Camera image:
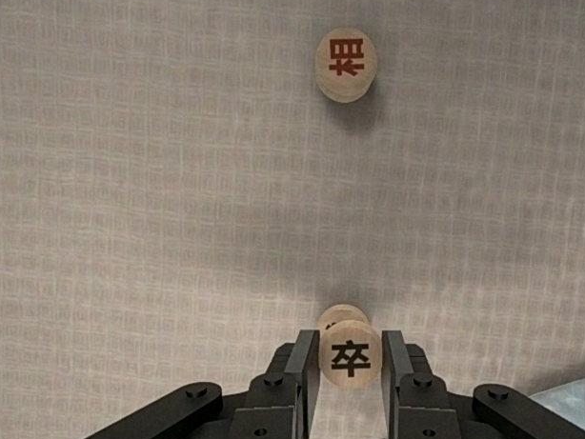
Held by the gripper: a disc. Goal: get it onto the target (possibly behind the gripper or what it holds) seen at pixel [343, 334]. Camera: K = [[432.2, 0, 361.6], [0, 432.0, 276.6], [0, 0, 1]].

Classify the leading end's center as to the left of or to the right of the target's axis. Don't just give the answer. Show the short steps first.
Leading end at (351, 349), target at (343, 334)
Gap along the axis ≈ 30.5 mm
Pushed straight on, it lands at (350, 328)
Its miss has a component of 7.5 px to the right
Scale that way ≈ 2.23 px/mm
Offset = 7.5 / 2.23 = 3.4 mm
=> right
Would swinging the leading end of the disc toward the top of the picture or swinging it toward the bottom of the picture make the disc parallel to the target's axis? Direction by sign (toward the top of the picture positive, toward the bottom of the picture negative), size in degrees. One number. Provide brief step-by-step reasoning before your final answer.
Leading end at (351, 349)
10 mm back along its center line: (350, 358)
If it were straight, that would be at (351, 357)
The difference has a component of 0.5 px toward the bottom of the picture
At about 2.71 px/mm, that's 0.5 / 2.71 = 0.2 mm
Its rear end leans asin(0.2 / 10) = 1° that way, so its leading end points toward the top of the picture
=> -1
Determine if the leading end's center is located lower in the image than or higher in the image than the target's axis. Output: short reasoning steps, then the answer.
Leading end at (351, 349), target at (343, 334)
Gap along the axis ≈ 30.5 mm
Pushed straight on, it lands at (350, 328)
Its miss has a component of 5.1 px toward the top of the picture
Scale that way ≈ 2.17 px/mm
Offset = 5.1 / 2.17 = 2.4 mm
=> higher
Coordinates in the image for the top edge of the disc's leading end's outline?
(350, 319)
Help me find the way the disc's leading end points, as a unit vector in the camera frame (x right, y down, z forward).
[-0.01, -0.15, 0.99]
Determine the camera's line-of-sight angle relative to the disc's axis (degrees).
18°
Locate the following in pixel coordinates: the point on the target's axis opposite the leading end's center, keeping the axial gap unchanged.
(342, 355)
